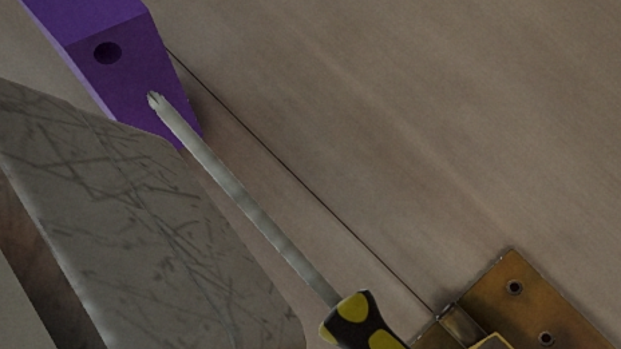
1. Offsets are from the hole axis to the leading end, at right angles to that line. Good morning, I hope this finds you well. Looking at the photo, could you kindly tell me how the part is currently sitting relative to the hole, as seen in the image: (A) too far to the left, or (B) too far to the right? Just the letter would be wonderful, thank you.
B
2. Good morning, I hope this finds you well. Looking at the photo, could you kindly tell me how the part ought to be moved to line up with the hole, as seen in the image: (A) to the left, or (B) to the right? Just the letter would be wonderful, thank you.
A
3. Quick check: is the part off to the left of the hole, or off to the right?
It's off to the right.
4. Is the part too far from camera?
Yes
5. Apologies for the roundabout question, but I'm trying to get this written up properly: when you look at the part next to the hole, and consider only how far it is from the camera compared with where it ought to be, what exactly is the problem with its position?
It's too far from the camera
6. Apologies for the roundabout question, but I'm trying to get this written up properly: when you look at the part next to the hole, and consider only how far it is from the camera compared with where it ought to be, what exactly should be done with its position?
Move it closer to the camera
